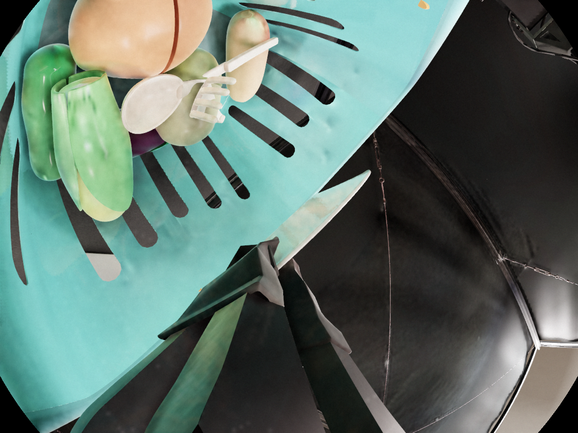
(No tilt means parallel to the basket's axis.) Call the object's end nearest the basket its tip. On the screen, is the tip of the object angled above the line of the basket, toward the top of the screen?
Yes
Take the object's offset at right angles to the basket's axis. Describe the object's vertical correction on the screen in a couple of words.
Move it up
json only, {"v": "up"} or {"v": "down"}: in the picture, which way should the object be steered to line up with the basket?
{"v": "up"}
